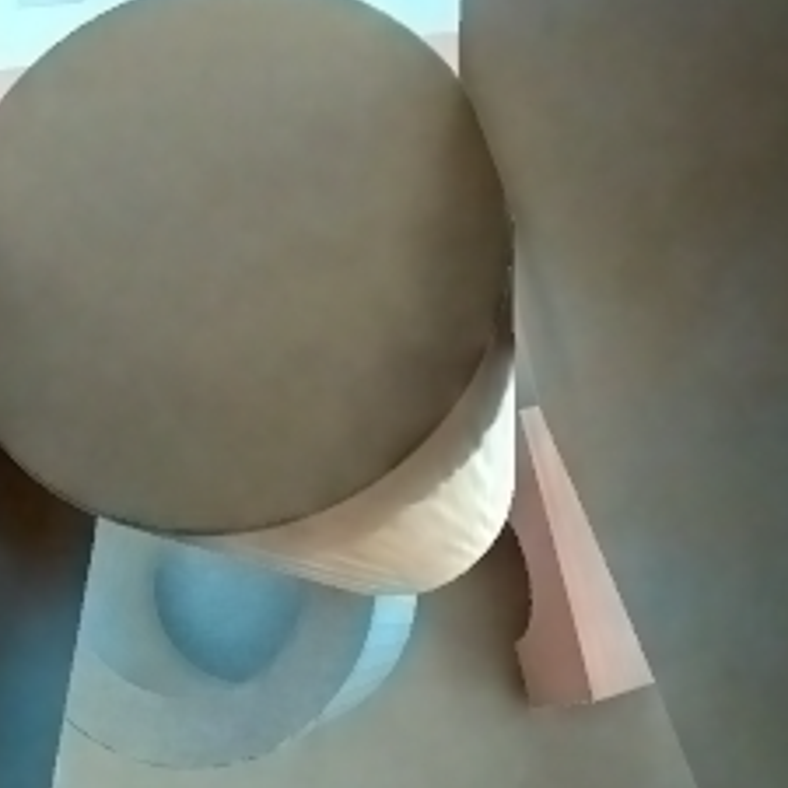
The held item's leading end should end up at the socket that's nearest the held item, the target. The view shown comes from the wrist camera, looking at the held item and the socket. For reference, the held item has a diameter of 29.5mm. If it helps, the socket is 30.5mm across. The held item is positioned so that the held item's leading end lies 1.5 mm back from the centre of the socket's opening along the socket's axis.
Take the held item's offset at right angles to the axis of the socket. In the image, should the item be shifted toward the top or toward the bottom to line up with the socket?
Toward the bottom
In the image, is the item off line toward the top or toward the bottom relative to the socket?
Toward the top
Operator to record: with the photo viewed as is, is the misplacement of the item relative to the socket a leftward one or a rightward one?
Rightward
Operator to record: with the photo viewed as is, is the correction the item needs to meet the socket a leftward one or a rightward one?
Leftward
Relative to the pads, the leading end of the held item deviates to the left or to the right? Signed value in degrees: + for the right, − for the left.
-0.7
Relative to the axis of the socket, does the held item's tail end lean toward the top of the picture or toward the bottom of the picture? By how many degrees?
up, 0.5°
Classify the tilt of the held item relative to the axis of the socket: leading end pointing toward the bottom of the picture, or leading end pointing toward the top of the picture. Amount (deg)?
down, 0.5°
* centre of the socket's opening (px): (184, 575)
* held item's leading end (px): (390, 473)
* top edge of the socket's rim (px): (185, 453)
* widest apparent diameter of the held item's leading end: 246 px
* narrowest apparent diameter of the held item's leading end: 240 px
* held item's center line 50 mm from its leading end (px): (329, 393)
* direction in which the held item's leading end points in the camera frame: [0.20, 0.25, 0.95]
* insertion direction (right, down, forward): [0.19, 0.24, 0.95]
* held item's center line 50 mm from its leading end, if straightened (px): (332, 399)
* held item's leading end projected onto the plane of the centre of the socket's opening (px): (392, 475)
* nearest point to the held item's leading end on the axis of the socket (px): (181, 574)
